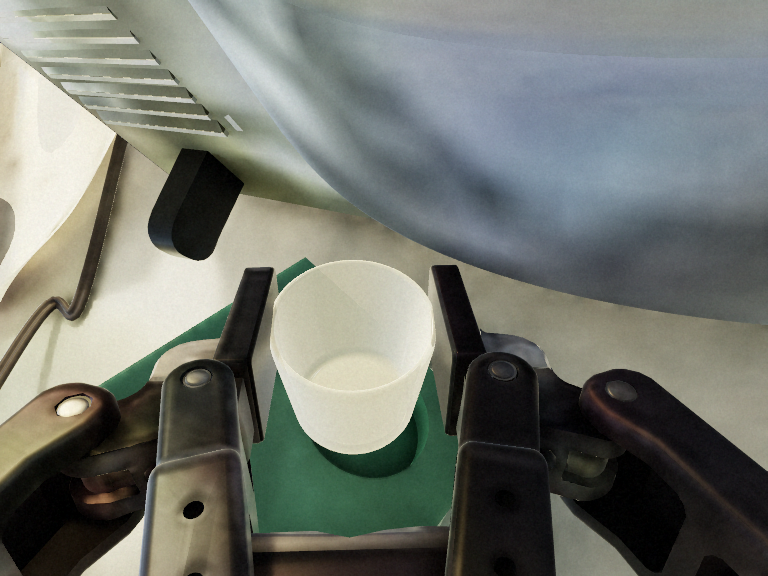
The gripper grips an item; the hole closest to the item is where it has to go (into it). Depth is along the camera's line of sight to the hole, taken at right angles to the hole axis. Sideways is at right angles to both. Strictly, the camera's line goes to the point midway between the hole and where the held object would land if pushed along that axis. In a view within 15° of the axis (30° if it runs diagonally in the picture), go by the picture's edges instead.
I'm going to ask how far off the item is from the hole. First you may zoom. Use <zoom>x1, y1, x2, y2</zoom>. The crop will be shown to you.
<zoom>250, 260, 510, 520</zoom>
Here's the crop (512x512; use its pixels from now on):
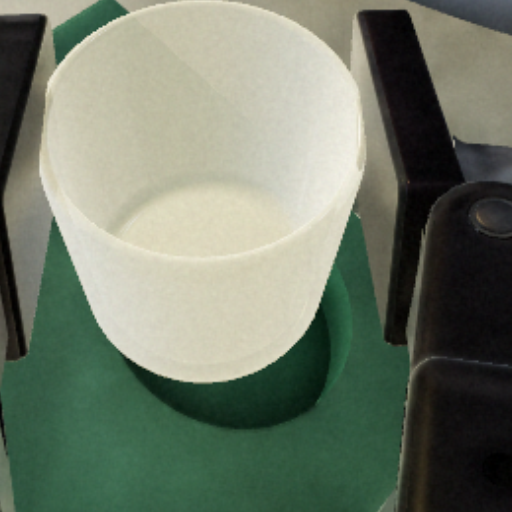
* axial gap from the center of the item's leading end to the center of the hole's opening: 7.2 mm
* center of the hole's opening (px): (232, 302)
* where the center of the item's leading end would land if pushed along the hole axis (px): (194, 299)
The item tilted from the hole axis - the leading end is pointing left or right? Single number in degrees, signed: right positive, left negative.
14
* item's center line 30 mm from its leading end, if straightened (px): (264, 167)
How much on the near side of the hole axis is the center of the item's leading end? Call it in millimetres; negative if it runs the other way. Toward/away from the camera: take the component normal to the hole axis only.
2.8
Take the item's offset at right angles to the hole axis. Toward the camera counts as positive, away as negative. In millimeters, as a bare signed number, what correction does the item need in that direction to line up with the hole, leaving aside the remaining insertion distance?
-2.8
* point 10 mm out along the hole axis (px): (250, 272)
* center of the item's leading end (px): (205, 277)
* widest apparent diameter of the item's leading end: 228 px
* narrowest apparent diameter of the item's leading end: 204 px
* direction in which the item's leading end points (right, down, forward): [-0.03, 0.64, 0.77]
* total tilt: 15°
